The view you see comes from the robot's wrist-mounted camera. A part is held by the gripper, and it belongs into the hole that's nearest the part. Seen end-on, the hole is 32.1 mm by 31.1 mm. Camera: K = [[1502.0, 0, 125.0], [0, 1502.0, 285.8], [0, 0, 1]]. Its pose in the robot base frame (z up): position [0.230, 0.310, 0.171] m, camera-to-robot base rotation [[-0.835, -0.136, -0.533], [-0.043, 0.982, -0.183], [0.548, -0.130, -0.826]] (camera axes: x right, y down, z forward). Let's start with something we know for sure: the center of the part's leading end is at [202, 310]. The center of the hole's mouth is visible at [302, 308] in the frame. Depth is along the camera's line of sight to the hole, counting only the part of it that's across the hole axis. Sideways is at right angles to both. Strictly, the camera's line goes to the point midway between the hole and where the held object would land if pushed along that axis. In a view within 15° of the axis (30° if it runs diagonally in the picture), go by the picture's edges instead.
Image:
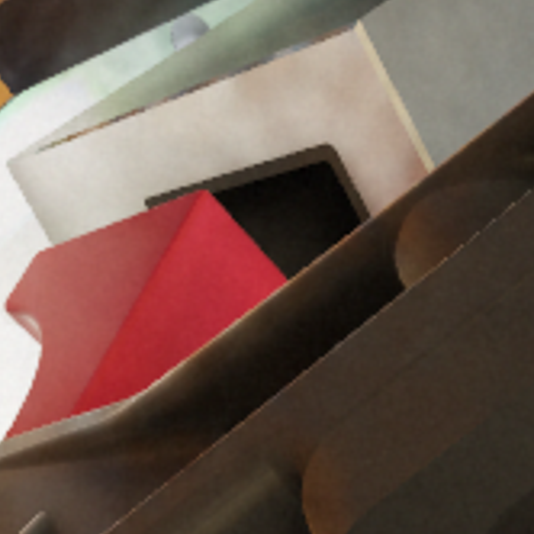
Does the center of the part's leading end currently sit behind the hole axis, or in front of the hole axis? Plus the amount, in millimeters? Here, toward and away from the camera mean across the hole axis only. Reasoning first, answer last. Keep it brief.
Leading end at [202, 310], hole at [302, 308]
Gap along the axis ≈ 10.0 mm
Pushed straight in, it lands at [259, 265]
Its miss has a component of 6.4 px away from the viewer
Scale that way ≈ 5.24 px/mm
Offset = 6.4 / 5.24 = 1.2 mm
Answer: behind, 1.2 mm

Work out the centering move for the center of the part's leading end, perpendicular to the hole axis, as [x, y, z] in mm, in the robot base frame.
[-3.9, 4.8, 3.2]

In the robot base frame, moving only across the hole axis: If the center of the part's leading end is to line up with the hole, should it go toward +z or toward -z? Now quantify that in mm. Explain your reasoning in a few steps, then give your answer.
Move toward the bottom of the picture ≈ 6.9 mm, along [-0.60, 0.74, 0.30]
Move away from the viewer ≈ -1.2 mm, along [-0.19, 0.23, -0.95]
z: 6.9 × 0.3 + -1.2 × -0.95 = 3.2 mm
Answer: +z, 3.2 mm

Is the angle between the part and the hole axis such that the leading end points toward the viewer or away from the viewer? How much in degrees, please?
away, 3°

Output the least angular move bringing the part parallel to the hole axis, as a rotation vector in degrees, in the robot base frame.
[-5, 7, -17]

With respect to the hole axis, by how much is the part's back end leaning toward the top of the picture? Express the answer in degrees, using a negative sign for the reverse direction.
-19

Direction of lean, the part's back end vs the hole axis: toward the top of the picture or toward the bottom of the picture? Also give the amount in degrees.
down, 19°

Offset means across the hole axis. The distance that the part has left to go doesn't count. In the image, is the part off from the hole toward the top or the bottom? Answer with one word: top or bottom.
top

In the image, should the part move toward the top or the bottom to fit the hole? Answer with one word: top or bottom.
bottom

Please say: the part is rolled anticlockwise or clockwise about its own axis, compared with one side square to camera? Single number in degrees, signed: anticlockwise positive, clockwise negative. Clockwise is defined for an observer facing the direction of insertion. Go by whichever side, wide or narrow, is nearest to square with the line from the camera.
-30

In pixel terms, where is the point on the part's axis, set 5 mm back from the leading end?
[185, 343]

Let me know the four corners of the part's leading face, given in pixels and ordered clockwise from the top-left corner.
[35, 249], [207, 183], [380, 376], [198, 416]

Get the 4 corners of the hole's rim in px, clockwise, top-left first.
[157, 209], [328, 159], [465, 418], [281, 431]

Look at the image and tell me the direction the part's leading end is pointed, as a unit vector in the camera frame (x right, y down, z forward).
[0.41, -0.71, 0.57]

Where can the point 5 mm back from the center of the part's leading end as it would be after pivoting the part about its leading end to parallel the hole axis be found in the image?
[172, 334]
